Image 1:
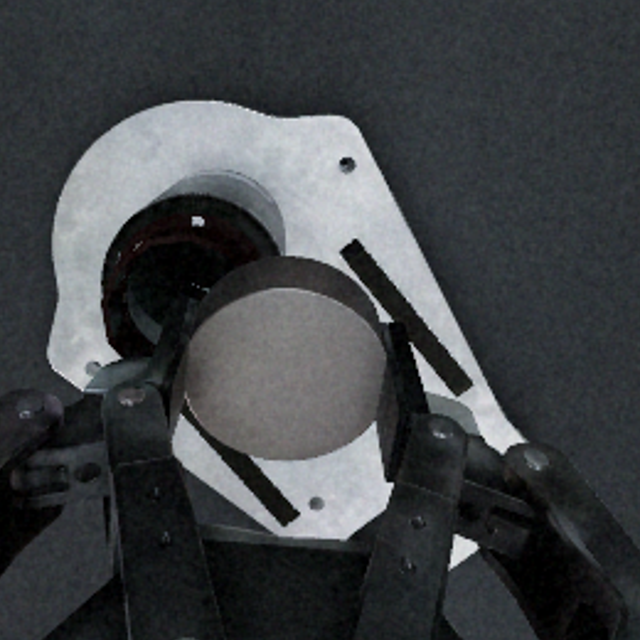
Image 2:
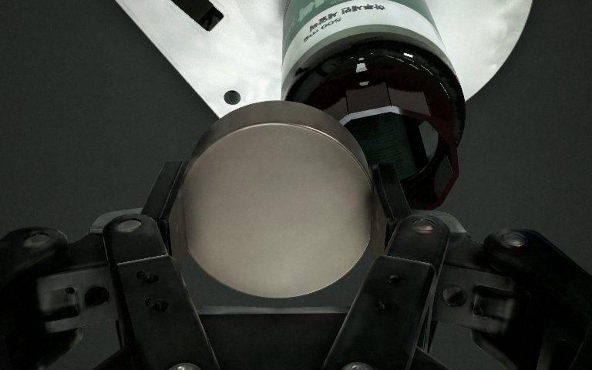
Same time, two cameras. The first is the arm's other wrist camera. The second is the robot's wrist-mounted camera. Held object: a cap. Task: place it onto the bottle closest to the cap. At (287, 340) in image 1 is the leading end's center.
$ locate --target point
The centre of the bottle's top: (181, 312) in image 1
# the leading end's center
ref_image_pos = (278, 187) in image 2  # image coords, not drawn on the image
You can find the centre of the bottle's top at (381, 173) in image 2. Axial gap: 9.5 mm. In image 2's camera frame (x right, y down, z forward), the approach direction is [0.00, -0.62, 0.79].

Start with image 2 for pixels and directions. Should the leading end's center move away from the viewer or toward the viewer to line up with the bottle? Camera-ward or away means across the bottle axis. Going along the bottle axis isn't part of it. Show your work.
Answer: Image 2: leading end at (278, 187), bottle at (381, 173)
Image 1: leading end at (287, 340), bottle at (181, 312)
Let g be the gap along the axis, d the offset away from image 2's camera, and s the offset to the right in image 2
s ≈ -31.6 mm
In image 2 it looks -1.2 mm out along the axis: 0.61 g + 0.78 d + 0.1 s = -1.2
In image 1 it looks -5.0 mm out along the axis: 0.36 g - 0.85 d + 0.4 s = -5.0
Solving: g = 9.5 mm, d = -4.9 mm
=> Away
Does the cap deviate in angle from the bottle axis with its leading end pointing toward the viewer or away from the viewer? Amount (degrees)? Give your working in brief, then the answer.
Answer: If it were straight, the cap would be seen about 39° from end-on
It's seen about 26° from end-on
Its rear end leans 39 - 26 = 13° toward the viewer, so its leading end points away from the viewer
=> 13° away
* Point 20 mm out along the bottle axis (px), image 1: (169, 337)
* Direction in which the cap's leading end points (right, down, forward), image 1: [0.00, -0.36, 0.93]
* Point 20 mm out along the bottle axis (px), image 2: (389, 215)
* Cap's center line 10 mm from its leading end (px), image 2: (277, 203)
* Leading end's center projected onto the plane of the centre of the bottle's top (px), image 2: (278, 168)
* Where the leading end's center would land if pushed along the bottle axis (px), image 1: (286, 328)
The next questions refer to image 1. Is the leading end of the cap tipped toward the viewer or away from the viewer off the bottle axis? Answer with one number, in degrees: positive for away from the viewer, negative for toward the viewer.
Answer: -13
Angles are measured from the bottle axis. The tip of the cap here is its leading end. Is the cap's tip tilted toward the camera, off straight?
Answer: Yes.
